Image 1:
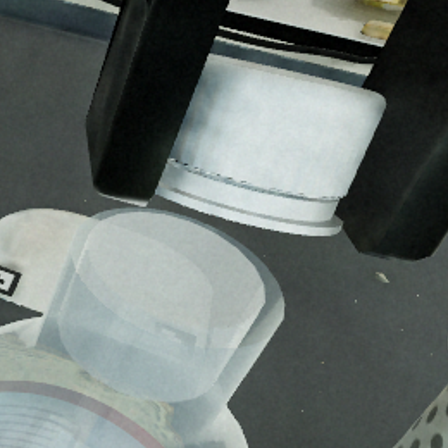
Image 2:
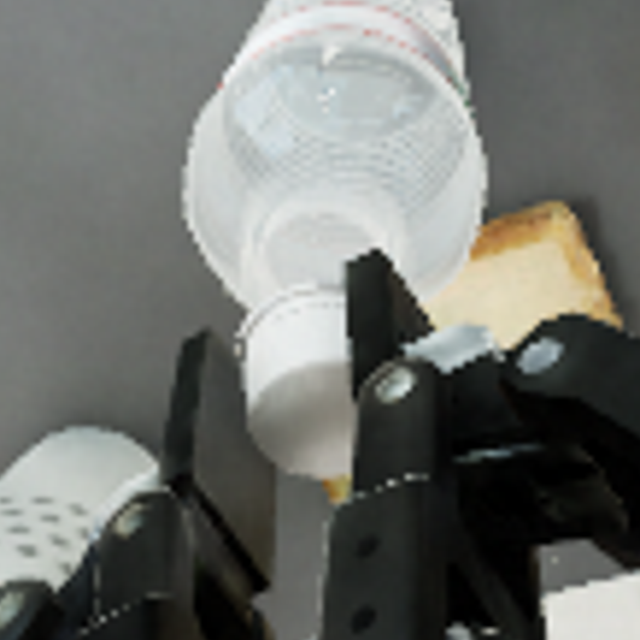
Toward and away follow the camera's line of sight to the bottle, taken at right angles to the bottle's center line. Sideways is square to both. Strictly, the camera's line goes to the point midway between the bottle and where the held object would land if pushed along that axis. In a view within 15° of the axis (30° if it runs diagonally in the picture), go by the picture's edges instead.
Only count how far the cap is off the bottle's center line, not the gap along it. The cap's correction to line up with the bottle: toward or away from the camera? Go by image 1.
Toward
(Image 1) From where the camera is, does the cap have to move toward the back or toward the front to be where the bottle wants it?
front
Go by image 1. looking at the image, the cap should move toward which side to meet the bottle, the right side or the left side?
the left side
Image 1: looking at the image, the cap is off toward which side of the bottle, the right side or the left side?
the right side
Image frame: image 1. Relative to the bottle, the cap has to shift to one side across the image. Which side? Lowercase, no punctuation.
left
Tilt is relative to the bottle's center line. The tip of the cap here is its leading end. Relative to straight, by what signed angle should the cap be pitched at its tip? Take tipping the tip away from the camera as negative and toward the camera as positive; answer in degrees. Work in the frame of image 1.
-19°
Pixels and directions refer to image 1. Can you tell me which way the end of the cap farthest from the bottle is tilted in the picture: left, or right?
Left
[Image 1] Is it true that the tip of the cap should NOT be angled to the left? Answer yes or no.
no
